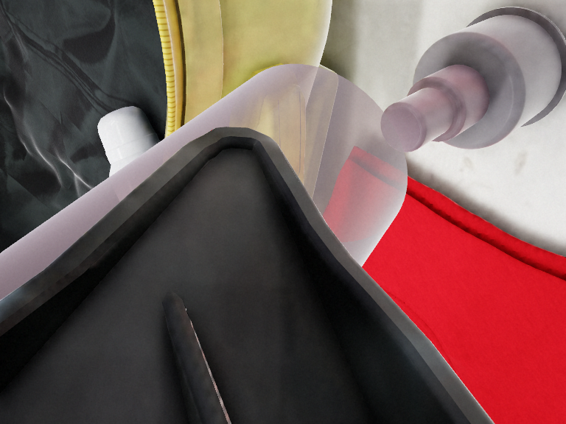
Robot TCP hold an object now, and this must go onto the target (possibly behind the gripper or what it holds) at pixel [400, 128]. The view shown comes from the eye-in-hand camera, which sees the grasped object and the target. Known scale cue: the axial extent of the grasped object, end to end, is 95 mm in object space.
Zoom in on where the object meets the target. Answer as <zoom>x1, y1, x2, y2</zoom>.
<zoom>160, 0, 510, 350</zoom>
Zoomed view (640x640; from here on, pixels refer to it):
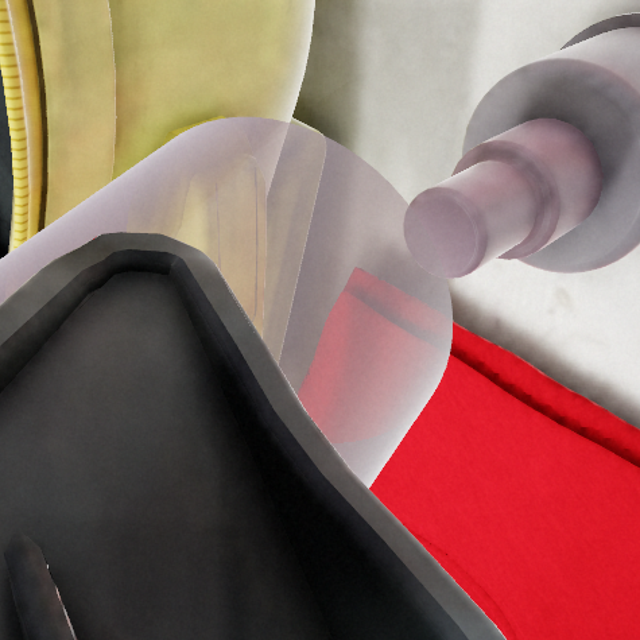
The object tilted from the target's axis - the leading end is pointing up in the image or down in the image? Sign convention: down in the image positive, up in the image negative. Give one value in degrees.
-12
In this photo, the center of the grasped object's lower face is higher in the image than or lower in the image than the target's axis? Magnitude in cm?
0.4 cm higher
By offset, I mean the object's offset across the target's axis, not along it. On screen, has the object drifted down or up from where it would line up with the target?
Up
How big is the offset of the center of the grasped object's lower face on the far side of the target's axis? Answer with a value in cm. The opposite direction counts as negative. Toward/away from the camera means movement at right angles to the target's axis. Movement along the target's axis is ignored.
-0.4
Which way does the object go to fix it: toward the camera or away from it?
Away from the camera, 4 mm.
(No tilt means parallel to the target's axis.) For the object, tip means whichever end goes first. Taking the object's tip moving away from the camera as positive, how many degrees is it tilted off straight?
5°
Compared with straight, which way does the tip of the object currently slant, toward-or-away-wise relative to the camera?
Away from the camera
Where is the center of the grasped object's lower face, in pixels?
x=277, y=293
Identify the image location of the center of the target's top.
x=440, y=235
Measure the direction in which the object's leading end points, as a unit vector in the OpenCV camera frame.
[0.50, -0.54, 0.68]
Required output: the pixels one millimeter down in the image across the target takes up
6.0
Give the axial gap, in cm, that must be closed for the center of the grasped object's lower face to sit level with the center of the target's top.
4.3 cm
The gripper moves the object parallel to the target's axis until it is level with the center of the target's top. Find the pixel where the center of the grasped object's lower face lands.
x=445, y=204
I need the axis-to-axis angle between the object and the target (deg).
13
